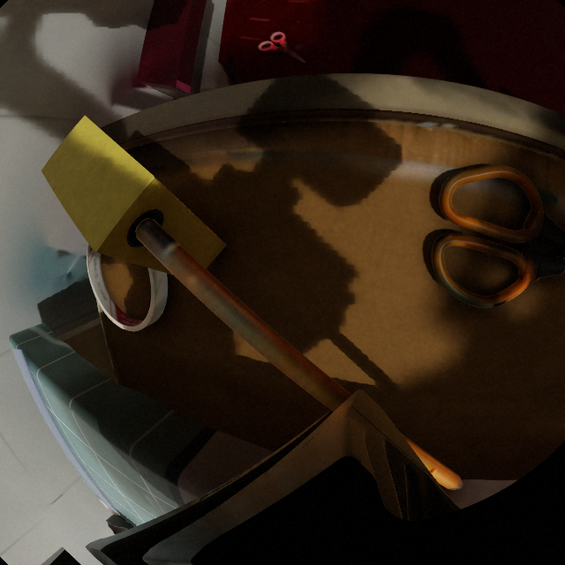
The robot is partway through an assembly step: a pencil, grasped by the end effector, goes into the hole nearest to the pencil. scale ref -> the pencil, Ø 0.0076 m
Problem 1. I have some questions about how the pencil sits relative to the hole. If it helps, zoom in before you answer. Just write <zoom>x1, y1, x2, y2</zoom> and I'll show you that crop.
<zoom>90, 180, 210, 300</zoom>
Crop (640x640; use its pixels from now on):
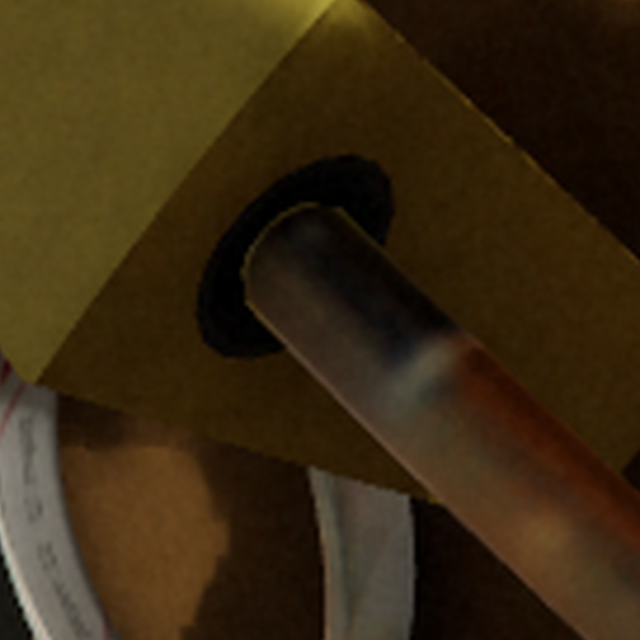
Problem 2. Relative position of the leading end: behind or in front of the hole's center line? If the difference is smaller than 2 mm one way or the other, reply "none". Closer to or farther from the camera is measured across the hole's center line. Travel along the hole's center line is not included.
In front
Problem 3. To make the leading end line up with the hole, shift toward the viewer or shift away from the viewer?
Away
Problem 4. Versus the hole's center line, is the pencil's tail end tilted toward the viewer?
No
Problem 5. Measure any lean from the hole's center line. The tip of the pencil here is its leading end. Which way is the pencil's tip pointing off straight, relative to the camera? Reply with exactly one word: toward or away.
toward
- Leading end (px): (279, 242)
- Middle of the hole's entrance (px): (297, 259)
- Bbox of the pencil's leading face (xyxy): [229, 189, 327, 293]
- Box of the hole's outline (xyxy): [210, 170, 380, 346]
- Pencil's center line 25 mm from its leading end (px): (584, 539)
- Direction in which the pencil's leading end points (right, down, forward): [-0.75, -0.67, -0.04]
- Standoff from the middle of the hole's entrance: 1.5 mm
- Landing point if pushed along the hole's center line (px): (265, 227)
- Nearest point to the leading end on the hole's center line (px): (311, 274)
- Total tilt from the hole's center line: 8°
